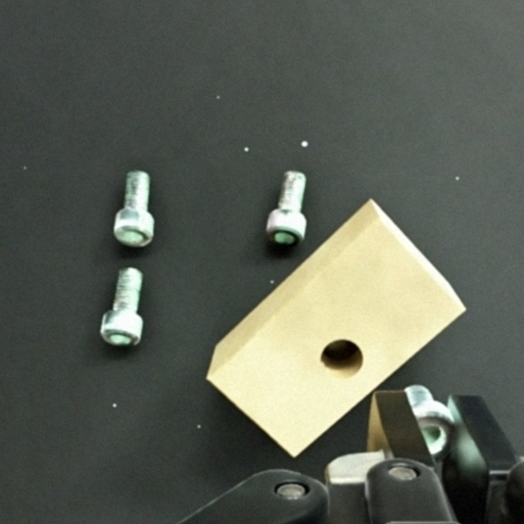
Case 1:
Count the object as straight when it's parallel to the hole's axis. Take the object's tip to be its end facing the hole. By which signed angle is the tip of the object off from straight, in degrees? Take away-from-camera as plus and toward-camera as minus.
+4°

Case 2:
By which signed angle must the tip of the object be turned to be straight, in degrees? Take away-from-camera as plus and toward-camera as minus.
-4°

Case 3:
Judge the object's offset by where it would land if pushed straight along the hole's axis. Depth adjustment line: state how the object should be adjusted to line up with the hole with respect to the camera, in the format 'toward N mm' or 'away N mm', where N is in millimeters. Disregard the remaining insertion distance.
toward 7.9 mm

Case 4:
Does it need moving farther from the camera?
No.

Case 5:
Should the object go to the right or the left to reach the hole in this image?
The left

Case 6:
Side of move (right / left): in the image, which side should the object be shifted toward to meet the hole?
Left
